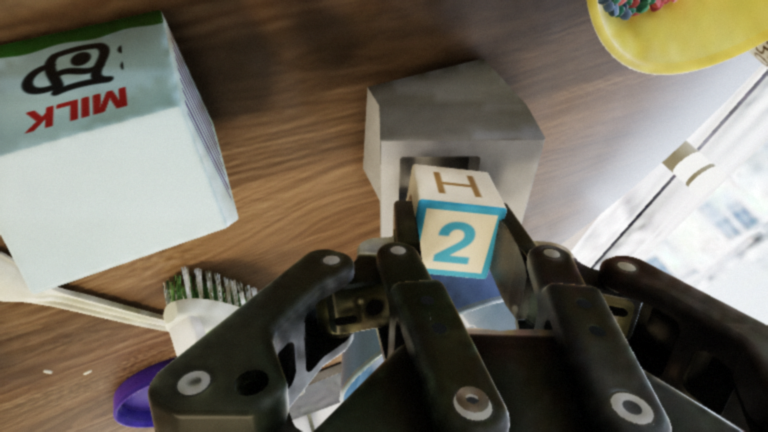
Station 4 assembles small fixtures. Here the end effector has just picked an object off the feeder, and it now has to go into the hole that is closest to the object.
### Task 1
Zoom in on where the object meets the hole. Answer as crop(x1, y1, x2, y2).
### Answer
crop(390, 100, 590, 300)
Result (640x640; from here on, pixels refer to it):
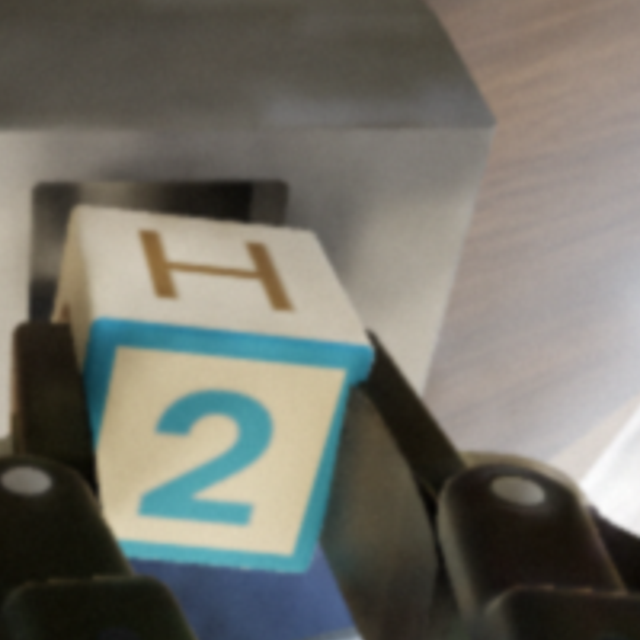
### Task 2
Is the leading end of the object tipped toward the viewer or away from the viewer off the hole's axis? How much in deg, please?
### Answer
11° away
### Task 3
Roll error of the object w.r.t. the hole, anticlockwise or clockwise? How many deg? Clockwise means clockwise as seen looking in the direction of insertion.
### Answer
7° clockwise
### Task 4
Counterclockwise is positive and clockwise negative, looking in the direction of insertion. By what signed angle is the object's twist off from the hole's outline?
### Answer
-7°
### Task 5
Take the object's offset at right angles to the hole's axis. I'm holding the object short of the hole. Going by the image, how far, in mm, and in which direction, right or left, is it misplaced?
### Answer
1.5 mm, right
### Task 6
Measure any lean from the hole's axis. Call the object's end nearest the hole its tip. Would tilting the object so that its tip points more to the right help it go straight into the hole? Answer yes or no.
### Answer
yes
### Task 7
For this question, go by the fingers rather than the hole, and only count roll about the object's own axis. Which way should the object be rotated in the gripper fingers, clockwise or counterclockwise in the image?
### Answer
Counterclockwise
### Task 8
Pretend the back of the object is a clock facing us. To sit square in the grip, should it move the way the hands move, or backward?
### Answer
It should move backward, 5°.
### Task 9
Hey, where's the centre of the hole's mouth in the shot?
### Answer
[151, 284]
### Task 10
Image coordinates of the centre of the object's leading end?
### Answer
[170, 323]
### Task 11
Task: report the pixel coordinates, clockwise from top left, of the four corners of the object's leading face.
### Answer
[71, 200], [316, 227], [260, 435], [34, 413]
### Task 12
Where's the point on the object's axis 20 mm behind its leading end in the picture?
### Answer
[193, 405]
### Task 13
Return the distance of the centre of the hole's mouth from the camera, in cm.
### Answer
18.9 cm
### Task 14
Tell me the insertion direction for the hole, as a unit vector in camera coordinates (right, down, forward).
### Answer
[-0.02, -0.66, 0.75]
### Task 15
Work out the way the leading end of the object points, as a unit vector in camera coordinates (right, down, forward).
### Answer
[-0.02, -0.50, 0.86]
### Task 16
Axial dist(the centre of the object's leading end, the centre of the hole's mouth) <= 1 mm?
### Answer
no
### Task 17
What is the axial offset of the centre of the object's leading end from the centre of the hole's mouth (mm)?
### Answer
9.2
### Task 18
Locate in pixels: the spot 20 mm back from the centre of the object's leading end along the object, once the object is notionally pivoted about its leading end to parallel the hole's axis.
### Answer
[190, 431]
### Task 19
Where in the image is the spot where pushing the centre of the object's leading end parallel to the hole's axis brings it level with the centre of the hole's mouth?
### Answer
[162, 279]
